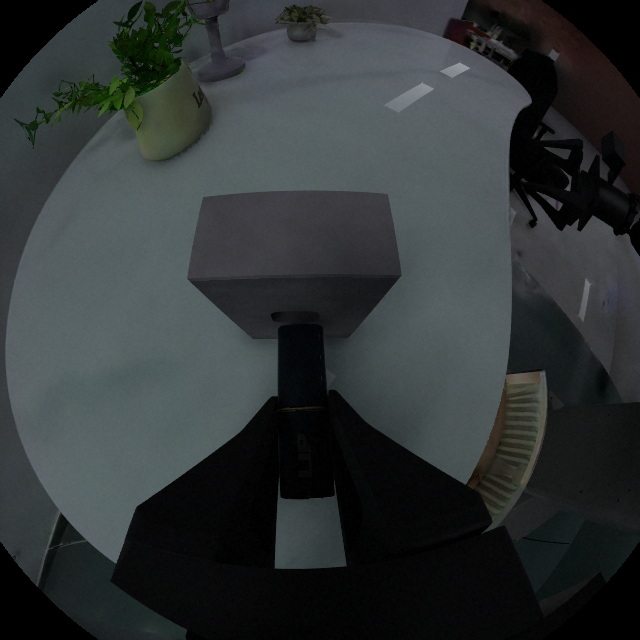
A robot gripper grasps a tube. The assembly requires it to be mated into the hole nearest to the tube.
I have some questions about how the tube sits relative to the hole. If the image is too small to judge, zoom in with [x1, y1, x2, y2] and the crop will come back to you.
[120, 280, 390, 550]
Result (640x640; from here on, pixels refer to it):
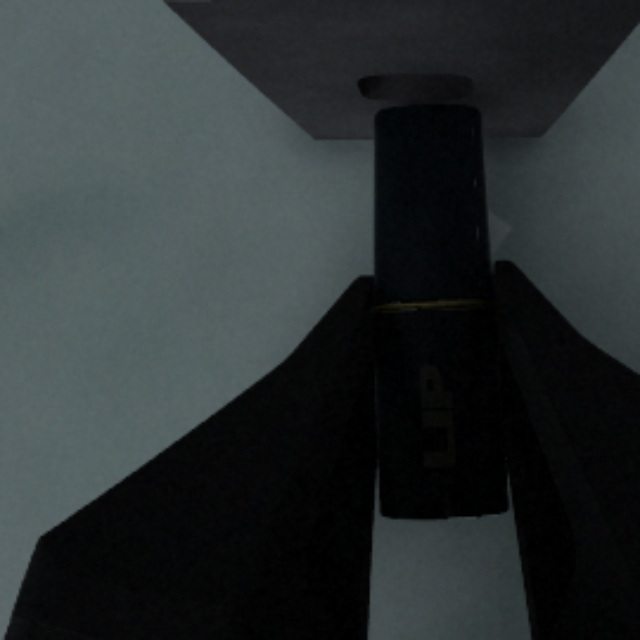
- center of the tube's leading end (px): [428, 125]
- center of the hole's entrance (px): [415, 87]
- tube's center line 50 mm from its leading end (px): [438, 386]
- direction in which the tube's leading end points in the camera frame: [-0.06, -0.87, 0.48]
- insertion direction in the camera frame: [-0.03, -0.97, 0.24]

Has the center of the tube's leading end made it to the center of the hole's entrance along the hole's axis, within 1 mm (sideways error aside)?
no
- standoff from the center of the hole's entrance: 6.4 mm
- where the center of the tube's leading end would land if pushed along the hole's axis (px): [428, 93]
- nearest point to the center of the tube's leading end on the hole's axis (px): [415, 120]

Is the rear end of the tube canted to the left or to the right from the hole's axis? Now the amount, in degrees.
right, 1°

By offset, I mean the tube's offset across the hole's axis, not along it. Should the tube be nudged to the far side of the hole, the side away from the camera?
No

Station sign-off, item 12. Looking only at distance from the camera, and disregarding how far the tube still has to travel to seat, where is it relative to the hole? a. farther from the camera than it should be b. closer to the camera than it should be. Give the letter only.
a

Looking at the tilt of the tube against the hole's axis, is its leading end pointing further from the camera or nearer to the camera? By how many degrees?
further, 15°

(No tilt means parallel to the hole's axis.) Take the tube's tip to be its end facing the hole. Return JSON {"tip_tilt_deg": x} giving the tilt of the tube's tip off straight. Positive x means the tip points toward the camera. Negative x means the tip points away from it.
{"tip_tilt_deg": -15}
